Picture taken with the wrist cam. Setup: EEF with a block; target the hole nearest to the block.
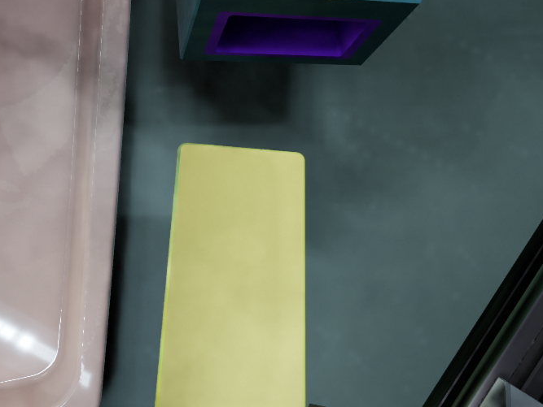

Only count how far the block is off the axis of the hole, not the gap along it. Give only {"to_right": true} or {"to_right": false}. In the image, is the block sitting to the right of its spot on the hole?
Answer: {"to_right": false}
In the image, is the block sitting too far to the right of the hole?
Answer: No
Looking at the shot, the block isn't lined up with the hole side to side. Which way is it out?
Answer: Left
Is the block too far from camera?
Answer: No
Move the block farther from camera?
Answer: Yes
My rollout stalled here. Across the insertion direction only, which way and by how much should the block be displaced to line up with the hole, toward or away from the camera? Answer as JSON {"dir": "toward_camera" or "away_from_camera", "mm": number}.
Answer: {"dir": "away_from_camera", "mm": 2}
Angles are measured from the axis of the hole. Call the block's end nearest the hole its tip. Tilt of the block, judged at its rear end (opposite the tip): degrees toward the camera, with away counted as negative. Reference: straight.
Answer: 7°
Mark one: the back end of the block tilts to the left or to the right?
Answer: left
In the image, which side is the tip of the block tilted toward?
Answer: Right
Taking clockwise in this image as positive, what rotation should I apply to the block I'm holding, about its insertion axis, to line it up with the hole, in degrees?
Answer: +7°
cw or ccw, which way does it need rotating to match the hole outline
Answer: cw
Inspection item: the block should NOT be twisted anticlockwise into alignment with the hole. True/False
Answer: True
